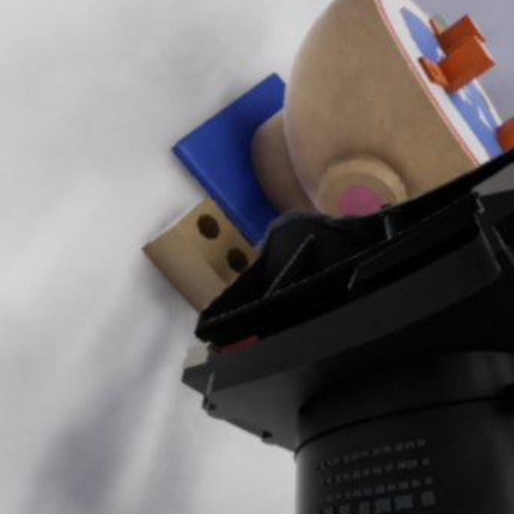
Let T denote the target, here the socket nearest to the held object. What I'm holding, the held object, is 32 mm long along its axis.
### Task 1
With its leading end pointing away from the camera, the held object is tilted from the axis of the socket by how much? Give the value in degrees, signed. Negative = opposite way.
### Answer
-4

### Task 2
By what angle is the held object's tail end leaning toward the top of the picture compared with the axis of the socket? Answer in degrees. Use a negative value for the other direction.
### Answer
-6

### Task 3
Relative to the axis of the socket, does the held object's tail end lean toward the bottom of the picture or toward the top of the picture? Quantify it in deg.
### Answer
down, 6 degrees

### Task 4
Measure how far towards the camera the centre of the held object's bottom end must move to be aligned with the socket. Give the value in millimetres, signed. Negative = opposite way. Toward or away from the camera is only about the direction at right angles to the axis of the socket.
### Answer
-3.6

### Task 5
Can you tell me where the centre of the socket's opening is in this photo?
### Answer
(237, 260)

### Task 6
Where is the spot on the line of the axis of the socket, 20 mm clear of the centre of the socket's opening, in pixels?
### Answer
(263, 247)

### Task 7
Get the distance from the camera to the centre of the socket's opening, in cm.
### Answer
21.5 cm

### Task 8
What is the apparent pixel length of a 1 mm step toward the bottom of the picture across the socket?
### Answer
2.0

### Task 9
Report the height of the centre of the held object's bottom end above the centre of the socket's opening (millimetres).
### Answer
19.1 mm

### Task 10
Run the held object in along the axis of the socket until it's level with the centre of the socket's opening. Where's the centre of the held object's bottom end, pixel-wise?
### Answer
(232, 262)

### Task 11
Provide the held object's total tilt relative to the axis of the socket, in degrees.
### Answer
7 degrees

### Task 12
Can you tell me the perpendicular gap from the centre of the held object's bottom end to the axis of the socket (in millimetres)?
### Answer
3.7 mm
